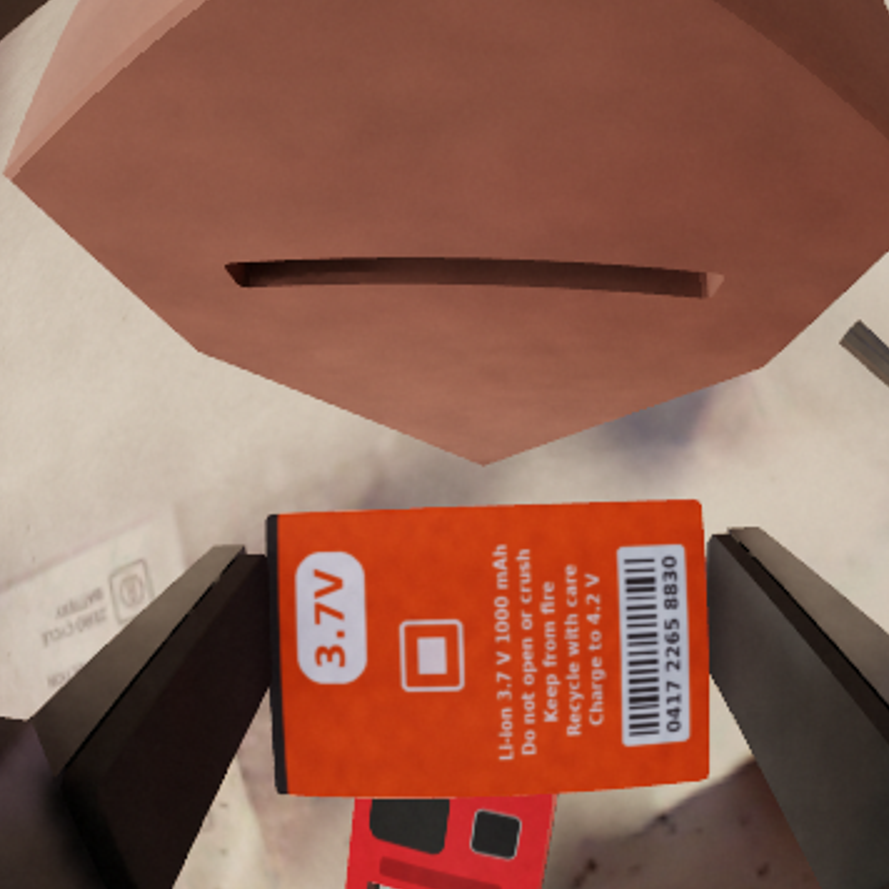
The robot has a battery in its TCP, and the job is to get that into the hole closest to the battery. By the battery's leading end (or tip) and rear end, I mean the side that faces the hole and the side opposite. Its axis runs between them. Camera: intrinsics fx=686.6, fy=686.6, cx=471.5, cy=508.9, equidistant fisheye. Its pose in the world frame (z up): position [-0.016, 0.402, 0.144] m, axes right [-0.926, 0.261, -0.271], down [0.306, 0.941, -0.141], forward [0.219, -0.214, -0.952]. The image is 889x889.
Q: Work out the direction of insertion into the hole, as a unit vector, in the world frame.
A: [-0.31, -0.95, 0.00]

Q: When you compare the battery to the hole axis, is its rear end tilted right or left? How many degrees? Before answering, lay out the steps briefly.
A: Leading end at [484, 507]
30 mm back along its center line: [492, 760]
If it were straight, that would be at [473, 761]
The difference has a component of 18.6 px right
At about 8.53 px/mm, that's 18.6 / 8.53 = 2.2 mm
Its rear end leans asin(2.2 / 30) = 4° that way, so its leading end points left
=> Right, 4 deg

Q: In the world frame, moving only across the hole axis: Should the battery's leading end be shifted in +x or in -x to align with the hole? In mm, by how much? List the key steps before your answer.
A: Move right ≈ -2.5 mm, along [-0.91, 0.30, -0.27]
Move away from the camera ≈ -15.6 mm, along [0.26, -0.09, -0.96]
x: -2.5 × -0.91 + -15.6 × 0.26 = -1.8 mm
=> -x, 1.8 mm

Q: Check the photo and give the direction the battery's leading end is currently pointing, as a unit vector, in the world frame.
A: [-0.25, -0.97, 0.03]

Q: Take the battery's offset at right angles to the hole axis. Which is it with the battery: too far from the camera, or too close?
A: Too far from the camera, 15.6 mm.

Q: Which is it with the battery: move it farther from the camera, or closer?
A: Move it closer to the camera, 15.6 mm.

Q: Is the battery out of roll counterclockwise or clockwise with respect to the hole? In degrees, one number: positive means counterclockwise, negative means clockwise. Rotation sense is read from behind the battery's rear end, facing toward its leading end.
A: -1

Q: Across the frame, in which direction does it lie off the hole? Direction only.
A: right

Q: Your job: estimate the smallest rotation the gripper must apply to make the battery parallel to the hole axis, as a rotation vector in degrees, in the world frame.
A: [2, -1, -4]

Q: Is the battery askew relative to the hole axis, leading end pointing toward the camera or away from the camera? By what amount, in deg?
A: Toward, 1 deg
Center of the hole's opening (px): [471, 271]
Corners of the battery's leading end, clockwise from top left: [262, 512], [704, 497], [690, 503], [276, 517]
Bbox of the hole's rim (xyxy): [221, 263, 727, 299]
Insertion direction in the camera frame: [0.04, -0.99, 0.14]
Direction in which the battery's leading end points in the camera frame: [-0.03, -0.99, 0.12]
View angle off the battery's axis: 83 deg
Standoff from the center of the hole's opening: 22.4 mm
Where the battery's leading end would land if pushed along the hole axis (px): [490, 329]
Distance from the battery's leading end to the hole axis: 15.8 mm
